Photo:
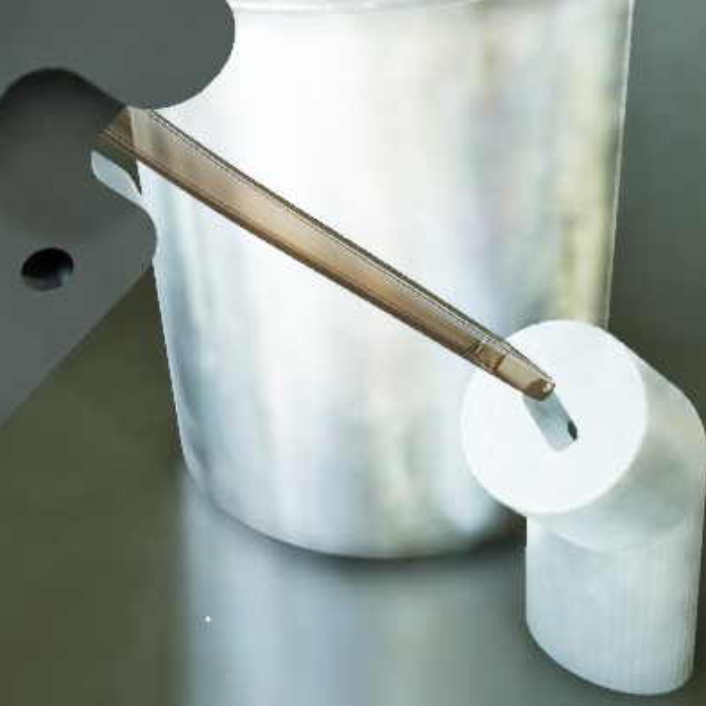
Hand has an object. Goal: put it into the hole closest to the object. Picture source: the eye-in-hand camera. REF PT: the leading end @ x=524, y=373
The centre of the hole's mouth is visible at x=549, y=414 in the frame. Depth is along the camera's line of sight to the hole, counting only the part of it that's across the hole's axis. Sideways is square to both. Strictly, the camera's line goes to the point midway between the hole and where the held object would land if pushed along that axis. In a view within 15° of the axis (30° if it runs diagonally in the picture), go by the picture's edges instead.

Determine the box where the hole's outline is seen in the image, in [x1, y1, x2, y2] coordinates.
[522, 379, 577, 450]
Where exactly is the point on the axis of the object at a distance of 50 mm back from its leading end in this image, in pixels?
x=424, y=310
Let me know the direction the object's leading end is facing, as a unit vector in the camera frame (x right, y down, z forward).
[0.55, 0.33, 0.77]
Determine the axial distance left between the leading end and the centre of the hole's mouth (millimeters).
10 mm
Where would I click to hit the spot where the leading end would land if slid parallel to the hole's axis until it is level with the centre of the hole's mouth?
x=545, y=388
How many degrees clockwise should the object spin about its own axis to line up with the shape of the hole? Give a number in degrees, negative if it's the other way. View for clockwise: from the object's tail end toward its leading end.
+17
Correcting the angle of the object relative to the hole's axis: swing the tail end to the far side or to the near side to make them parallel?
far side
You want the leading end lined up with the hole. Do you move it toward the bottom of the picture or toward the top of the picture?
down
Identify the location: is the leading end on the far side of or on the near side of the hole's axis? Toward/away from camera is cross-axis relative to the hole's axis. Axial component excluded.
far side
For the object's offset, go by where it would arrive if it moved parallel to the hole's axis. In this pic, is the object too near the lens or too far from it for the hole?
Too far
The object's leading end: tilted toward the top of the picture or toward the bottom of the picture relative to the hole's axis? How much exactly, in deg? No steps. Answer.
up, 1 deg
